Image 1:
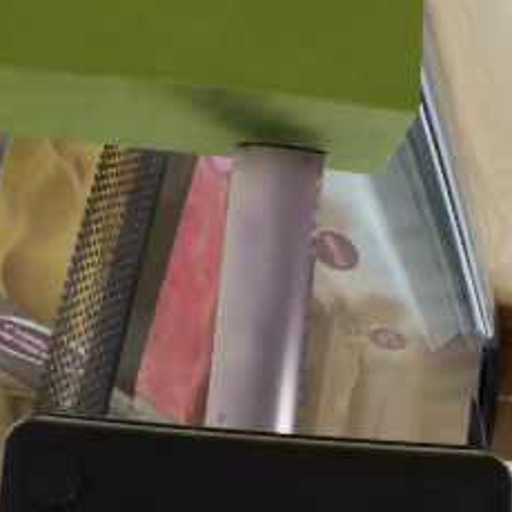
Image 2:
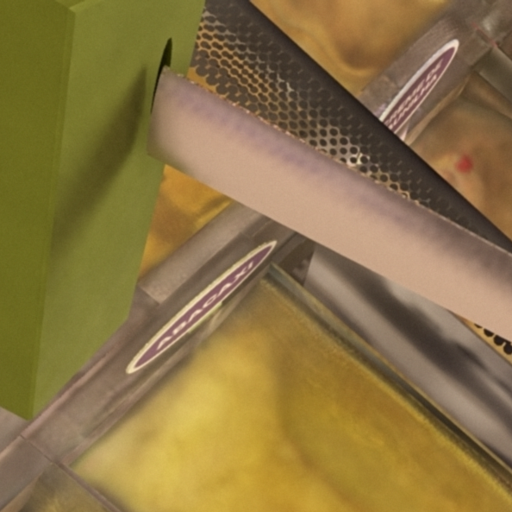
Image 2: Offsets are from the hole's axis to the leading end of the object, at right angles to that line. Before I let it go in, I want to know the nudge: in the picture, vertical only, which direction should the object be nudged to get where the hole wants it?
Up

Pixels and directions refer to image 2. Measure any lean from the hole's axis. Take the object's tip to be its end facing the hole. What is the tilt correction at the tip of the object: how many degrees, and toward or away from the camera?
3.8° away from the camera

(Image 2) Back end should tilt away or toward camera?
toward

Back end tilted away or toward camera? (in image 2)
away

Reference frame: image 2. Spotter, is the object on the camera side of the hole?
Yes

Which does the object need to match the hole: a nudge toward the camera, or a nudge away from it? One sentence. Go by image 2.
It needs a nudge away from the camera.

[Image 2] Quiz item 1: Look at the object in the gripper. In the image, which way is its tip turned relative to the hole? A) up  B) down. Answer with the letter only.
B

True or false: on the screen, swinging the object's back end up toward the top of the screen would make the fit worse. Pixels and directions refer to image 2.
True
